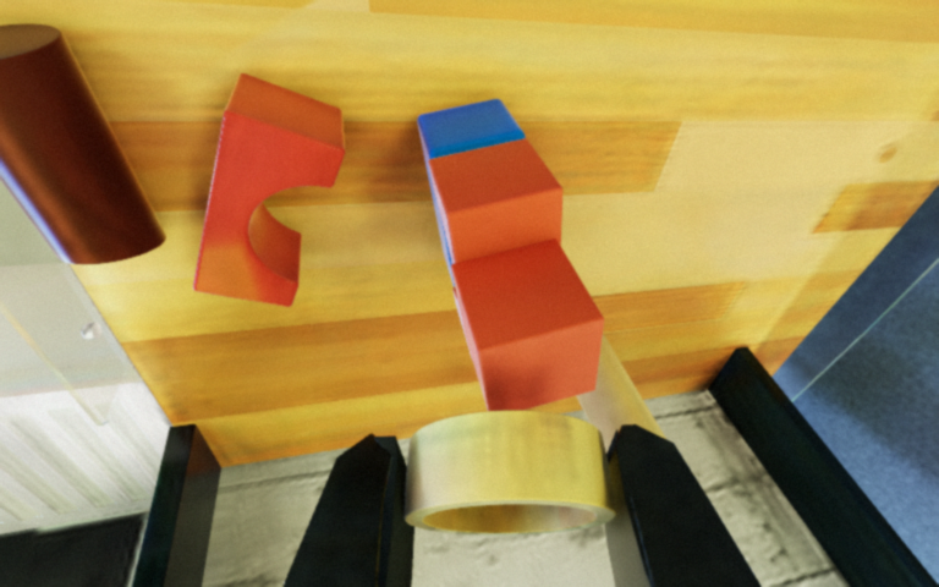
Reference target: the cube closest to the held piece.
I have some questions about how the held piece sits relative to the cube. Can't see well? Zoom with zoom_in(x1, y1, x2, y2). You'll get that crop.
zoom_in(250, 137, 700, 587)
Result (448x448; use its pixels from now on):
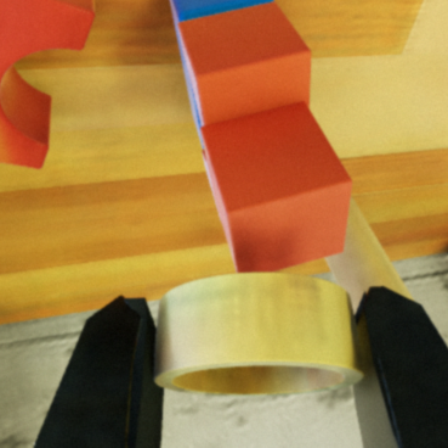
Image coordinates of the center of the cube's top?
(292, 236)
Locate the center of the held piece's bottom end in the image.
(253, 306)
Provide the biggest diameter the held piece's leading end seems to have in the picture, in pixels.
191
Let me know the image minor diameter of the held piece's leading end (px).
59
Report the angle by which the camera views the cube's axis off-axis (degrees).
58
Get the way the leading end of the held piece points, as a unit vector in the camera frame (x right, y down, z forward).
[-0.01, -0.82, 0.58]
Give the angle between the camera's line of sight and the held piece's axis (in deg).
73
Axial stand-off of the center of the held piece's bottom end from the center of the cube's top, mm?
14.4 mm
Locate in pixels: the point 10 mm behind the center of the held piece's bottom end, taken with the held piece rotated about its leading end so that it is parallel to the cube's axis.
(267, 351)
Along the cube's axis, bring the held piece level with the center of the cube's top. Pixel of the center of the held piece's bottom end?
(236, 251)
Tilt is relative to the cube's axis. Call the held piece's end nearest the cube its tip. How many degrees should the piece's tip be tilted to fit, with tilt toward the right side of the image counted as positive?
-15°
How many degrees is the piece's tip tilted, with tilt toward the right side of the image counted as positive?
15°
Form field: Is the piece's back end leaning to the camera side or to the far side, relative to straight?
The back end leans 8° to the far side.
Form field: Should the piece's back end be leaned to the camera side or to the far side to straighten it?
The back end should be leaned 8° to the camera side.
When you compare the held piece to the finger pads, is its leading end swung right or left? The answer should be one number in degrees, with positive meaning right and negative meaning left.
0
